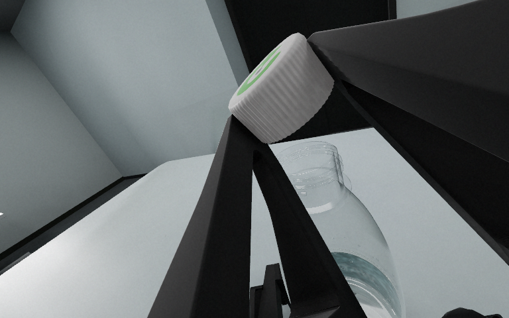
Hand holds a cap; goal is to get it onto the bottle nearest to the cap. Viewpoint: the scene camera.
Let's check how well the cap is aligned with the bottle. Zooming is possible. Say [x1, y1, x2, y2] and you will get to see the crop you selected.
[160, 30, 380, 250]
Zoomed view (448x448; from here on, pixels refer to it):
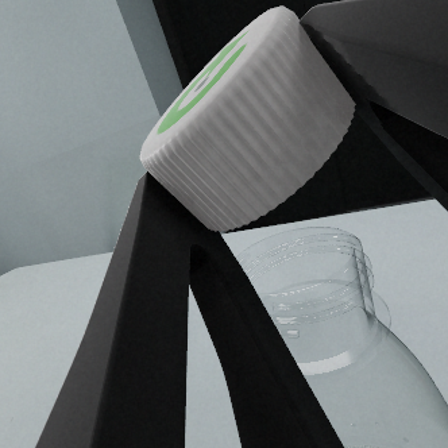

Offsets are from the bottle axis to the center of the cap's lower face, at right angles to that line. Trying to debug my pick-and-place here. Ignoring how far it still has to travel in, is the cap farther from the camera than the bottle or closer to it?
Closer

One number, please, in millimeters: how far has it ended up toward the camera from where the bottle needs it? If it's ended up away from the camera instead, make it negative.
+2.8 mm

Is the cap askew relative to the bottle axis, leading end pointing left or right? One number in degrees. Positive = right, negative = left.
23

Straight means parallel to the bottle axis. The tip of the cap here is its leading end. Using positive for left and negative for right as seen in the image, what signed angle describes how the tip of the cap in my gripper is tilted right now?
-23°

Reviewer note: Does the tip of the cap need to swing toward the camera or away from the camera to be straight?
The tip needs to swing 10° toward the camera.

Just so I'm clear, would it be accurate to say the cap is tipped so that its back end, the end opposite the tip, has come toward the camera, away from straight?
Yes

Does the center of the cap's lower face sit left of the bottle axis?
No

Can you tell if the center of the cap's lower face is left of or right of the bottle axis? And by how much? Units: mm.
Right, 1.3 mm
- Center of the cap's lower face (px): (269, 160)
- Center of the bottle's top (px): (288, 257)
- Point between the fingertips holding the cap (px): (239, 127)
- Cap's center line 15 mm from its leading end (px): (210, 94)
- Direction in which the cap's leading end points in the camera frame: [0.70, 0.59, 0.40]
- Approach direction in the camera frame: [0.35, 0.85, 0.40]
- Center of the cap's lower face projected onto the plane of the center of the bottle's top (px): (297, 261)
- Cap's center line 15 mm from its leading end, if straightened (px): (243, 69)
